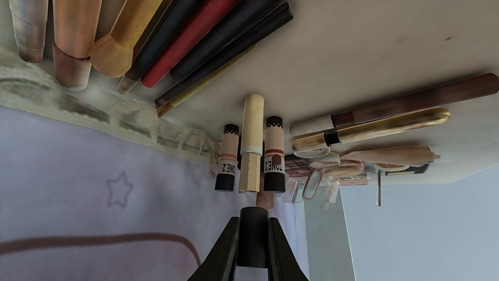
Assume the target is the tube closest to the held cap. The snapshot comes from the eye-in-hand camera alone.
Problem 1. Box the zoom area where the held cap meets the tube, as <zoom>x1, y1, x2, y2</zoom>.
<zoom>190, 170, 300, 280</zoom>
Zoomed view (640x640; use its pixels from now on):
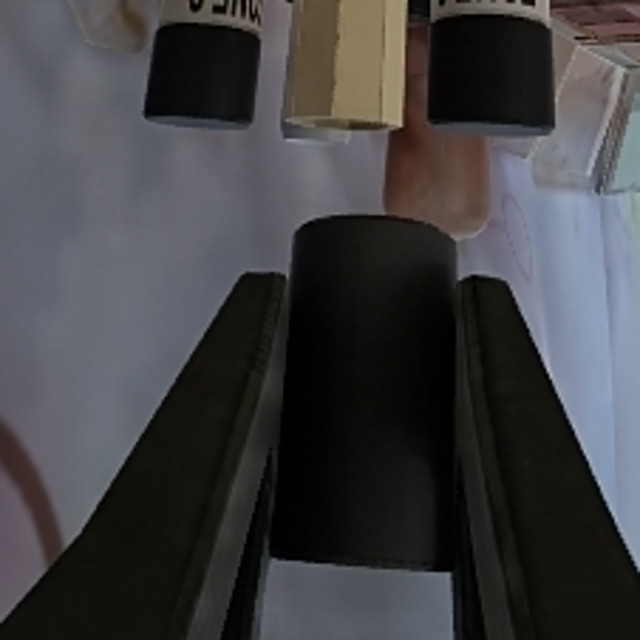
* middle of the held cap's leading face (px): (374, 235)
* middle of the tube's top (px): (342, 124)
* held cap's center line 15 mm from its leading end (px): (368, 390)
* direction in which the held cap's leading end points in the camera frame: [0.06, -0.78, 0.62]
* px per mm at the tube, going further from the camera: 0.9
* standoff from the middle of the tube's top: 11.8 mm
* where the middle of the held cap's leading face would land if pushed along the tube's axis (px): (379, 126)
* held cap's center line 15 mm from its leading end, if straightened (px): (368, 389)
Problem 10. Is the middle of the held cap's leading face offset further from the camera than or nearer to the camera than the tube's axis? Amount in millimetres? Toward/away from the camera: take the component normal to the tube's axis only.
Hard to tell from this view: somewhere between 5.0 mm nearer and 8.0 mm further. I'd look again from closer, or from another side.
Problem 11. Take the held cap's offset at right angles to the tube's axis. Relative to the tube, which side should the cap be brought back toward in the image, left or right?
Left
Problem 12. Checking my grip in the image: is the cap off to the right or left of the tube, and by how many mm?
Right, 4.4 mm
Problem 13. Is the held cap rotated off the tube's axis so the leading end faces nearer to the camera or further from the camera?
further
